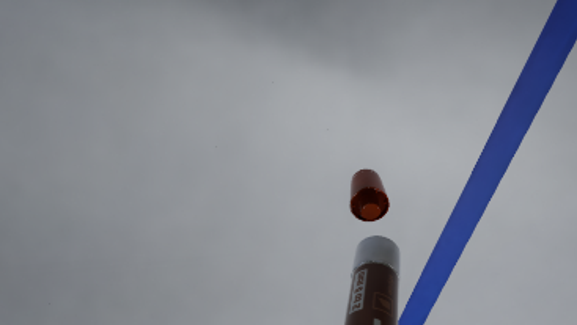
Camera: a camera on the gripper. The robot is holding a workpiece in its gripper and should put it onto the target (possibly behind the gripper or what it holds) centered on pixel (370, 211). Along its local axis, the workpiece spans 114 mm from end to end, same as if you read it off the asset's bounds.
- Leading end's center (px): (377, 254)
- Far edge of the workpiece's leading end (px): (380, 272)
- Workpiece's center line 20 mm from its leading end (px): (374, 286)
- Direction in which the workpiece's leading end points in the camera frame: [0.14, -0.49, 0.86]
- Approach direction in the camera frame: [-0.02, -0.52, 0.85]
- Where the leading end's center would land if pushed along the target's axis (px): (370, 211)
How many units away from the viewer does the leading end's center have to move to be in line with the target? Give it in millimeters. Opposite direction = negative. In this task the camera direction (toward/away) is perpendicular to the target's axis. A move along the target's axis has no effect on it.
0.1
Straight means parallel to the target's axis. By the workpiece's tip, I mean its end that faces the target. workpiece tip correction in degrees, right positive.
-8
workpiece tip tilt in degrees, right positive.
8
